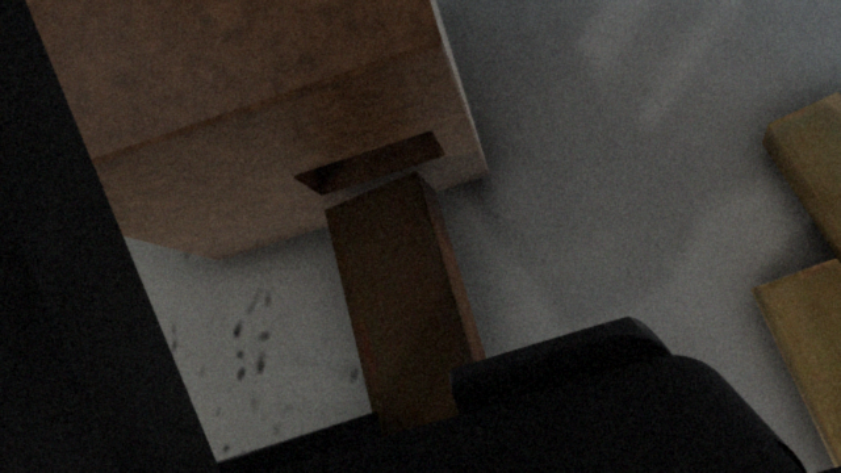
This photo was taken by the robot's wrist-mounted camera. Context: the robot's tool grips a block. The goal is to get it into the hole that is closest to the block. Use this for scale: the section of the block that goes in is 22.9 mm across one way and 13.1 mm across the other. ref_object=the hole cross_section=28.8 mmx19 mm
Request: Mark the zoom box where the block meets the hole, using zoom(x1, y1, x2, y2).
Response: zoom(140, 80, 530, 470)
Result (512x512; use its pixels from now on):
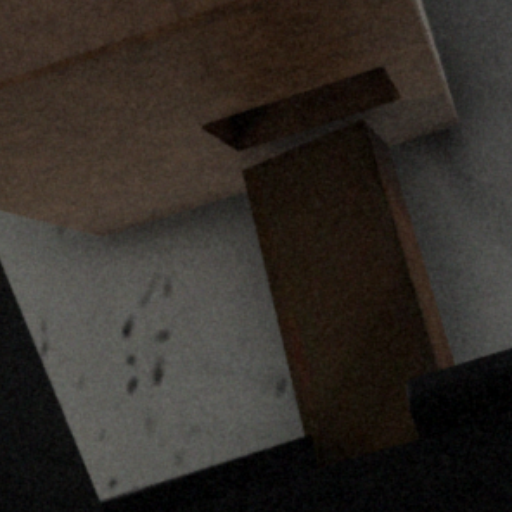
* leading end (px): (316, 157)
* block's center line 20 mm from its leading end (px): (346, 264)
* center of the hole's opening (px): (305, 111)
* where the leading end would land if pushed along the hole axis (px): (310, 136)
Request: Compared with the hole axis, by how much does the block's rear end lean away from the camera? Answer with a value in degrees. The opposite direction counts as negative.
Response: -12
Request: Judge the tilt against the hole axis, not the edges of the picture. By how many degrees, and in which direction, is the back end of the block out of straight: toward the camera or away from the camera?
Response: 12°, toward the camera
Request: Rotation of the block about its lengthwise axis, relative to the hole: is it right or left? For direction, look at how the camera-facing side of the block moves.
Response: left
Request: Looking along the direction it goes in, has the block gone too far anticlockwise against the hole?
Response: Yes
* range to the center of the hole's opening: 15.2 cm
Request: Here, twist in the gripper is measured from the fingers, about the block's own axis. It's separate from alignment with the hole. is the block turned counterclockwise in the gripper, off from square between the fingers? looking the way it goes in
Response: yes
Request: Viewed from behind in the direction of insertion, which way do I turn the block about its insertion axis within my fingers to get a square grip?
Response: Clockwise
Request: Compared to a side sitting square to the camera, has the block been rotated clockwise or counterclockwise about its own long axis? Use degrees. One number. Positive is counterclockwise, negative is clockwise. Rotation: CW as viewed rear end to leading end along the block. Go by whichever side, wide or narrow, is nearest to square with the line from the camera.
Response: 16
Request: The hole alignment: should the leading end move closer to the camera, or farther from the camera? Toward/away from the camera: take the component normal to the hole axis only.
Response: closer
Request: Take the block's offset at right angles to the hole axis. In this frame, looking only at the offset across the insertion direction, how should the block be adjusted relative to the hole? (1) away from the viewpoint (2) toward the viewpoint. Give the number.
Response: 2
